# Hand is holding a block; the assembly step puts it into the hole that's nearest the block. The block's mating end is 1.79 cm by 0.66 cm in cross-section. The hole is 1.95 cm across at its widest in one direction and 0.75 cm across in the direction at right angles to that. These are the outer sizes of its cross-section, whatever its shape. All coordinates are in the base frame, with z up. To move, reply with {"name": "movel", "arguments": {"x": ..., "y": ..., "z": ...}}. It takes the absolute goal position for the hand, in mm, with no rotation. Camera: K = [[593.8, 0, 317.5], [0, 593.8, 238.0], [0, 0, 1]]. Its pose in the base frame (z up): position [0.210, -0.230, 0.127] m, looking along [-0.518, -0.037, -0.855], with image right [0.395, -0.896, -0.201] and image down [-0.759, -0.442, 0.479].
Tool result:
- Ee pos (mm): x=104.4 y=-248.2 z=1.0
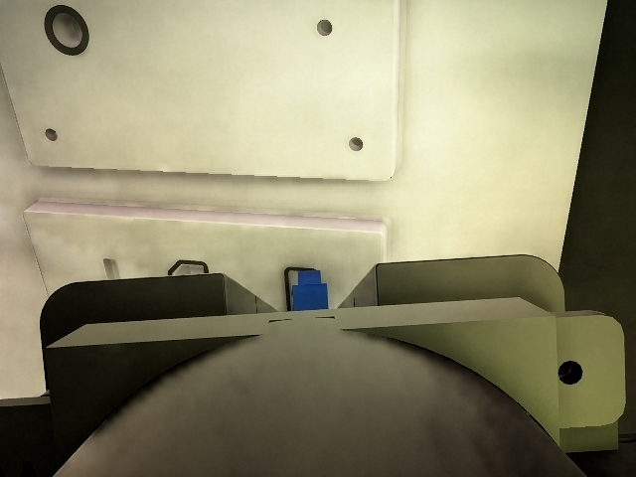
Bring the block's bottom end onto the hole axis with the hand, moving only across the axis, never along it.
{"name": "movel", "arguments": {"x": 98.6, "y": -247.1, "z": 1.0}}
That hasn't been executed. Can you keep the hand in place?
{"name": "movel", "arguments": {"x": 104.4, "y": -248.2, "z": 1.0}}
